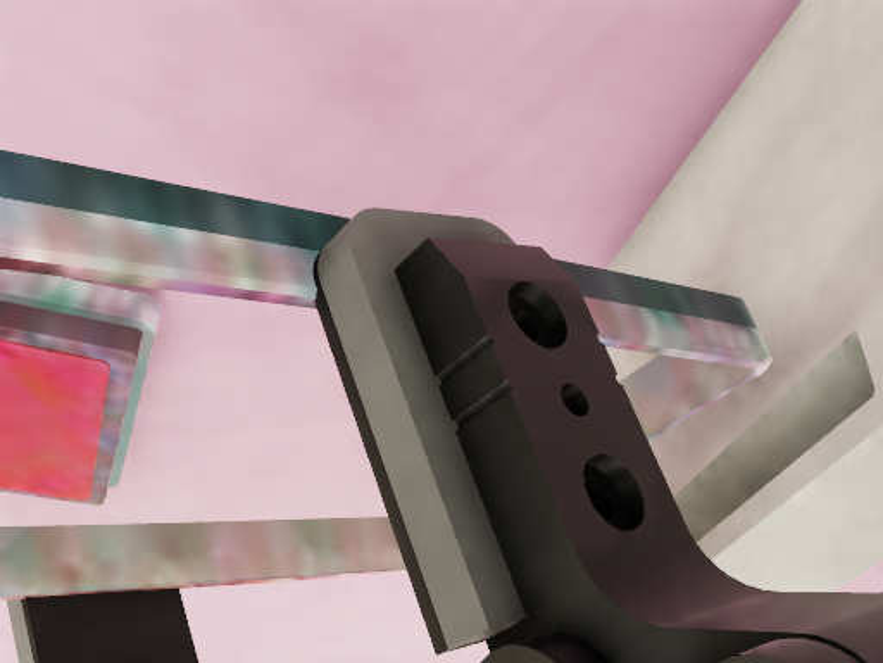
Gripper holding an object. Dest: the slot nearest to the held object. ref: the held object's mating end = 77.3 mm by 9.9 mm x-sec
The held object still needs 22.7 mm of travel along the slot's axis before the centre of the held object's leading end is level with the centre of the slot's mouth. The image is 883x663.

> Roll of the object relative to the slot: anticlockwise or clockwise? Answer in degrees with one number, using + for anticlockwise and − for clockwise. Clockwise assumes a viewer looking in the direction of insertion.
-1
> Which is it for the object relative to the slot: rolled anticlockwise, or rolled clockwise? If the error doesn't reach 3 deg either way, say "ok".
ok
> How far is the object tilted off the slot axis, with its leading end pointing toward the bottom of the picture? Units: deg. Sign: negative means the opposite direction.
-6
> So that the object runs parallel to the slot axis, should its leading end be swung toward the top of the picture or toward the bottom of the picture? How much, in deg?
down, 6 deg
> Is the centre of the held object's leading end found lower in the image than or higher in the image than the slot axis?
higher
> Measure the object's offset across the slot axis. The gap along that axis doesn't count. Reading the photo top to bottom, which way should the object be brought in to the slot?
Toward the bottom
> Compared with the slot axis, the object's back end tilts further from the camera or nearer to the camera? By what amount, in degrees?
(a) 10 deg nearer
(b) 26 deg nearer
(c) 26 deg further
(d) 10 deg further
b
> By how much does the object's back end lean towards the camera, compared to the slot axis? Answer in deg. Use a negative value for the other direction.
26
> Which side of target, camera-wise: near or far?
Far.
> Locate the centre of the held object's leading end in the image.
[572, 454]
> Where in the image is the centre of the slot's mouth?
[708, 497]
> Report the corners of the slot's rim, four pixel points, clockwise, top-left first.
[596, 567], [856, 328], [875, 394], [600, 621]
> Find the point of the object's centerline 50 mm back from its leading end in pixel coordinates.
[307, 439]
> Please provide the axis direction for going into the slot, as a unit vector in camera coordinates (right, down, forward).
[0.94, 0.22, 0.26]
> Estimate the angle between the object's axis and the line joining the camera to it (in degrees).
41 deg
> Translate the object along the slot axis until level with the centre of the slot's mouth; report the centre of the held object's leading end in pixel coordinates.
[699, 480]
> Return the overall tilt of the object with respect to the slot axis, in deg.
27 deg
